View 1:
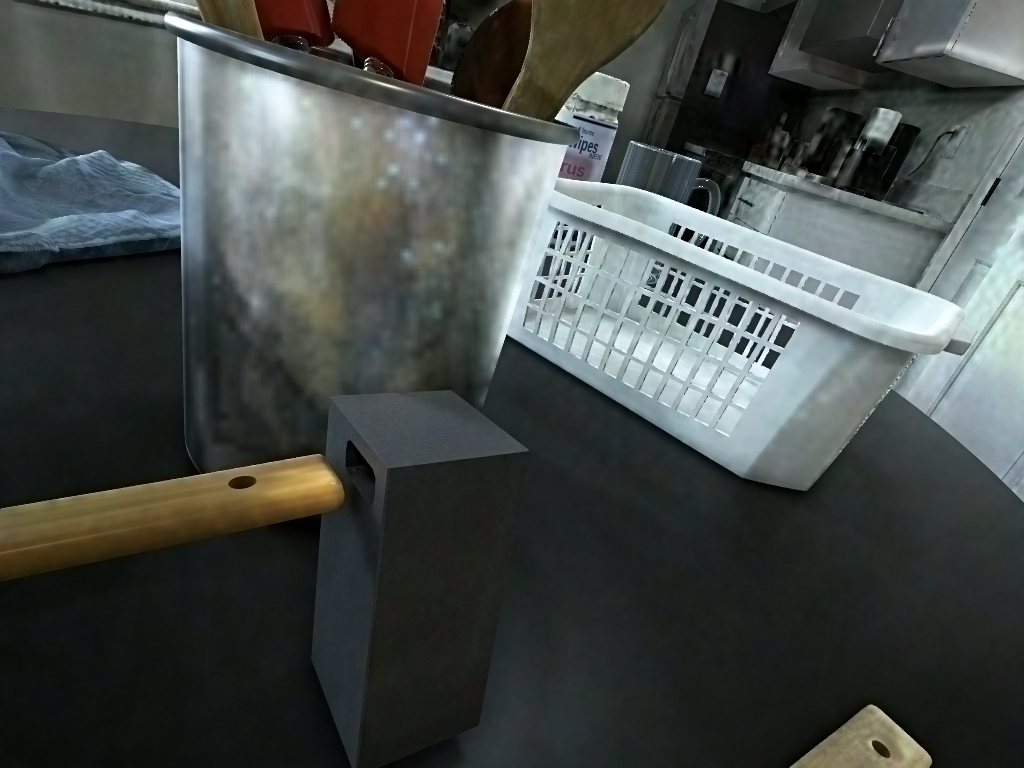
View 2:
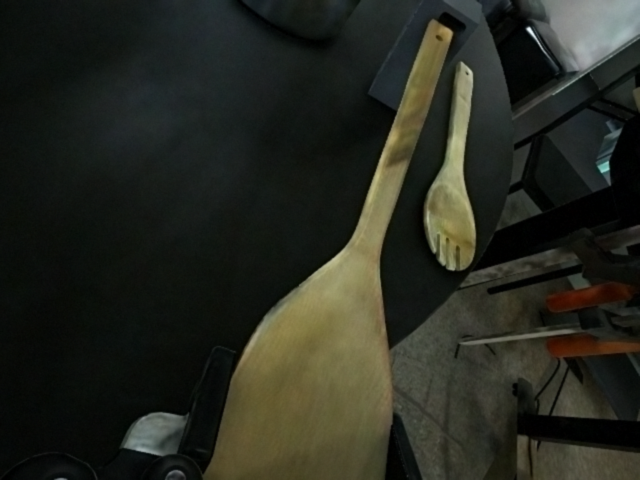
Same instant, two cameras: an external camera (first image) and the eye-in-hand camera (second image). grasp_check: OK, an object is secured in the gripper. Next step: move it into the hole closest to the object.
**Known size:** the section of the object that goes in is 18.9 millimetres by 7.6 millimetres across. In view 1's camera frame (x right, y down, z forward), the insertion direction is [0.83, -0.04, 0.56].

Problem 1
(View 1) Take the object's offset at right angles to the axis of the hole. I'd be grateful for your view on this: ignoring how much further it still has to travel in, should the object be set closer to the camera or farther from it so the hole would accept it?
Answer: closer

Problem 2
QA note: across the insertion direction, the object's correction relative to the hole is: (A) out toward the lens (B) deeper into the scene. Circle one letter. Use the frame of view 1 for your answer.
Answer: A

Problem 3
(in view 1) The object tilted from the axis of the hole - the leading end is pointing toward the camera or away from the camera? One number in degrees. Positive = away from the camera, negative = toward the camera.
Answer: -2

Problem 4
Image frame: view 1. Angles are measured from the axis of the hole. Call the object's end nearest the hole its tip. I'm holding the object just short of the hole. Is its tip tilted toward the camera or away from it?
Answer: Toward the camera.

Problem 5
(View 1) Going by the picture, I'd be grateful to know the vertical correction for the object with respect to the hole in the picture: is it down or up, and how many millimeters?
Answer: Up, 1 mm

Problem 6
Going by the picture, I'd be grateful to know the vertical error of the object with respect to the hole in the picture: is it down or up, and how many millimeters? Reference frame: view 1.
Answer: Down, 1 mm

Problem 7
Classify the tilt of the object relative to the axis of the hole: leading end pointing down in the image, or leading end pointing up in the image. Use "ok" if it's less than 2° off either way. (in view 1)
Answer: Up
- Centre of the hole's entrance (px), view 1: (359, 472)
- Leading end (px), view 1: (334, 479)
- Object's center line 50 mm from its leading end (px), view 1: (74, 527)
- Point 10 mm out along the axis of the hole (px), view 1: (315, 477)
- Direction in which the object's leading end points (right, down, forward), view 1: [0.84, -0.10, 0.54]
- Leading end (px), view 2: (440, 28)
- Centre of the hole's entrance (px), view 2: (451, 24)
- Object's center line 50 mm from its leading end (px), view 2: (427, 66)
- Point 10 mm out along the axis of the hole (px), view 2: (449, 30)
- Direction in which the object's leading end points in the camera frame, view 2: [0.34, -0.79, 0.50]
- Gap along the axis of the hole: 4 mm
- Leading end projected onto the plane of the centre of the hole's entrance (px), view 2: (441, 26)
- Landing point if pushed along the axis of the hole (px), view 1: (350, 477)

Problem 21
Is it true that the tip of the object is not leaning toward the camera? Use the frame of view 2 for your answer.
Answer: No

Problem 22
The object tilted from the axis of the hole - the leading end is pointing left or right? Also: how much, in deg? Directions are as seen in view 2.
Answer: Right, 1°

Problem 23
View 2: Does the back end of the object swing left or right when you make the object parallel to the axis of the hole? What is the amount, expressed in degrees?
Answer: Right, 1°
